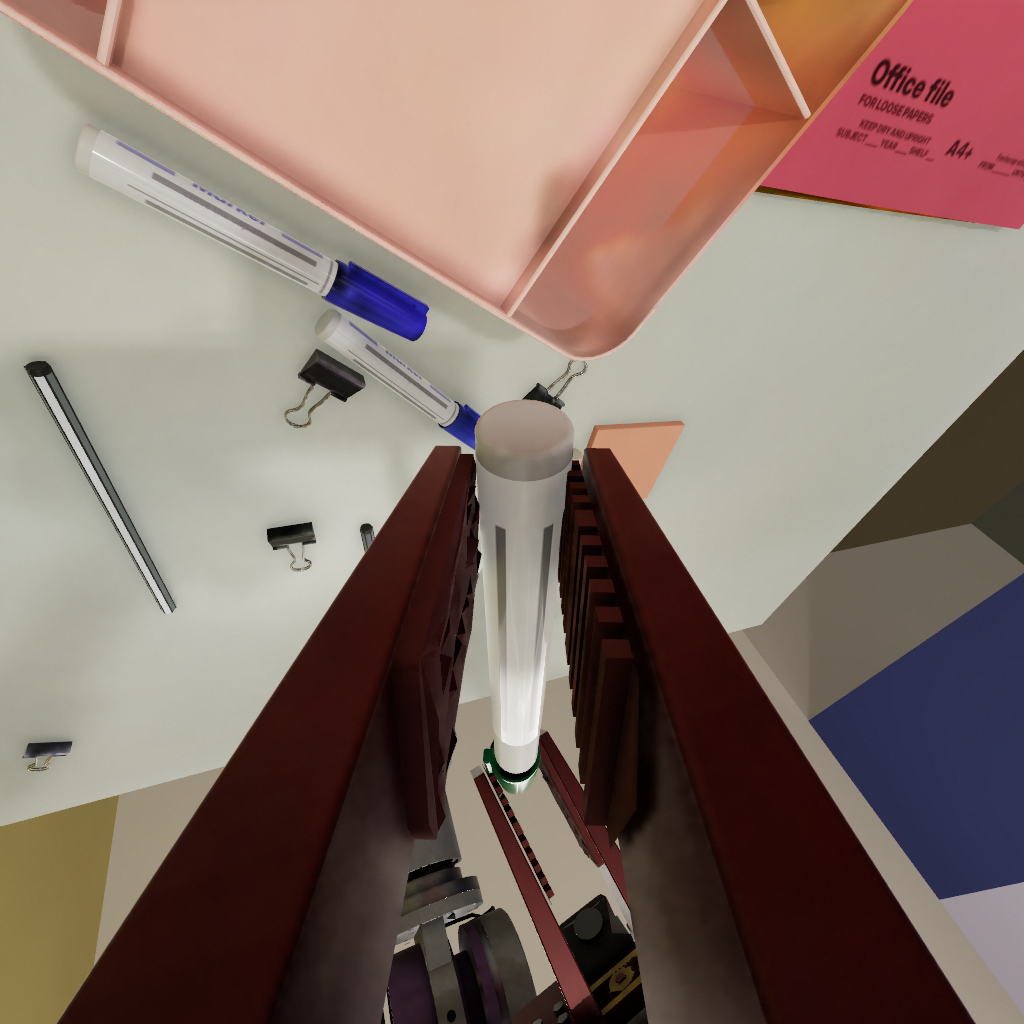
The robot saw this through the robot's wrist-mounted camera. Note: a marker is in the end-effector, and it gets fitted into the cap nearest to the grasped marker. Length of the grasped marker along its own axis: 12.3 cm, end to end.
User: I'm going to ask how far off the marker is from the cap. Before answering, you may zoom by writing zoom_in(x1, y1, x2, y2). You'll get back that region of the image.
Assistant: zoom_in(460, 670, 580, 790)
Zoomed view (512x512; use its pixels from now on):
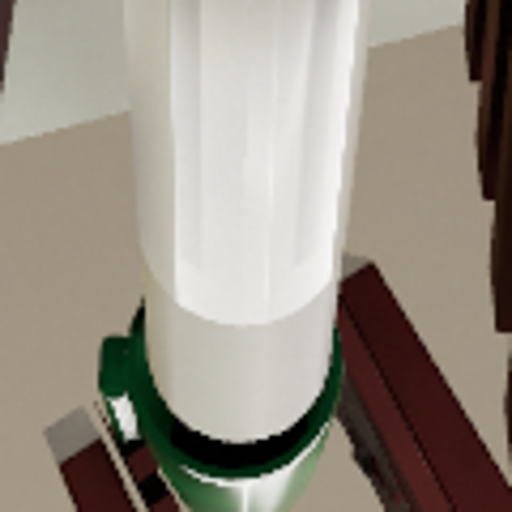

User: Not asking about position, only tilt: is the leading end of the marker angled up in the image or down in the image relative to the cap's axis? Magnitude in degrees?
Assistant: down, 9°

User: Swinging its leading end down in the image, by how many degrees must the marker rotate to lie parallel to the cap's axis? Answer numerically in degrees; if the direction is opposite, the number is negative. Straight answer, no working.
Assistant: -9

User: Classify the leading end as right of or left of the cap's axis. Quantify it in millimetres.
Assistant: right, 0.4 mm

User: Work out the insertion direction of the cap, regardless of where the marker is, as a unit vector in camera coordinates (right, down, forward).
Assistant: [0.02, 0.58, 0.82]

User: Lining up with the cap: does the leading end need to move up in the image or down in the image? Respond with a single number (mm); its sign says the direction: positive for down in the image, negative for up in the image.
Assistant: 0.5

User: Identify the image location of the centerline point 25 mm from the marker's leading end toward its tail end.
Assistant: (242, 209)

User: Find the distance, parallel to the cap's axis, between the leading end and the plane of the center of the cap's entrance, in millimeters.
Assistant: Unclear when looking along the axis: roughly 0 to 14 mm. A look from the side would settle it.

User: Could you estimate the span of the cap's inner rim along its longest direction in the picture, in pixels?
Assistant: 215 px

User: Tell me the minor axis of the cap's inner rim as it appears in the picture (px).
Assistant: 194 px

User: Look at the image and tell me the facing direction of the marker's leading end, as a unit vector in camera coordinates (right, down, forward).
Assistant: [0.00, 0.70, 0.72]

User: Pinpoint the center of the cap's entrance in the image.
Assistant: (233, 358)

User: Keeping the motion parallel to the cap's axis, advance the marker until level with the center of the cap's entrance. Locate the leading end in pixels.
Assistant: (239, 350)

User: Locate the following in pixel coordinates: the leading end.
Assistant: (238, 346)

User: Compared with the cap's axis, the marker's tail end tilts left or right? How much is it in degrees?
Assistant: right, 1°
